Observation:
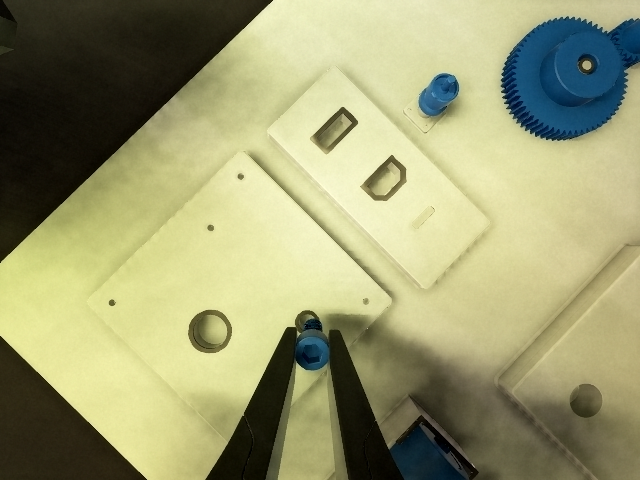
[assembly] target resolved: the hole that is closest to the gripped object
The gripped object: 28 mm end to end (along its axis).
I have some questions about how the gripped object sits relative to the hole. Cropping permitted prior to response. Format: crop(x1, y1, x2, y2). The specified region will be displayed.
crop(270, 290, 370, 390)
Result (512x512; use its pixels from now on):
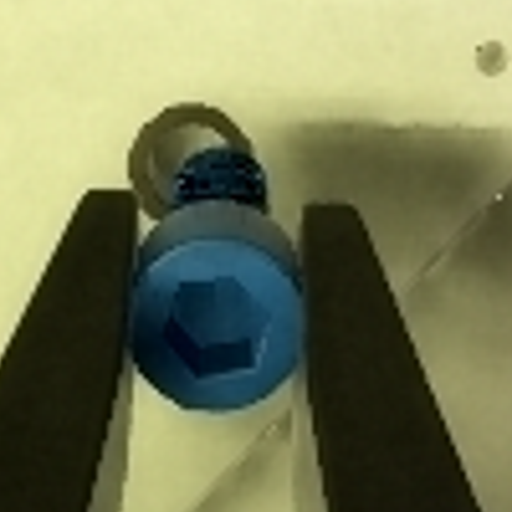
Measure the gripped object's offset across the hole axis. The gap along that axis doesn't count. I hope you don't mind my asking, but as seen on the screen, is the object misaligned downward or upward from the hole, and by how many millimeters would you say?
Upward, 2.6 mm
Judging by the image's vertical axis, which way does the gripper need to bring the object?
Down
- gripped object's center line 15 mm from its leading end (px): [218, 254]
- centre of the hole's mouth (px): [191, 169]
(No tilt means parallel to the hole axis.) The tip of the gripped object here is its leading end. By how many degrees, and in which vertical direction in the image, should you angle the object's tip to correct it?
5° down
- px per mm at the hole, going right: 10.1
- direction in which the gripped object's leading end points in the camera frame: [-0.01, -0.07, 1.00]
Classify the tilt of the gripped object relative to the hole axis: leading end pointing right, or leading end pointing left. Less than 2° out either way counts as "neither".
neither
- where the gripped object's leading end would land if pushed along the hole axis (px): [219, 142]
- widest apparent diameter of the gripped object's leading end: 94 px
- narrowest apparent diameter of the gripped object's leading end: 91 px
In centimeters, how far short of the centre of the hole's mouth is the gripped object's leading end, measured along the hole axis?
Unclear from nearly end-on: probably 1.00 to 2.70 cm. A side view would help.
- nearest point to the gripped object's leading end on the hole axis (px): [188, 219]
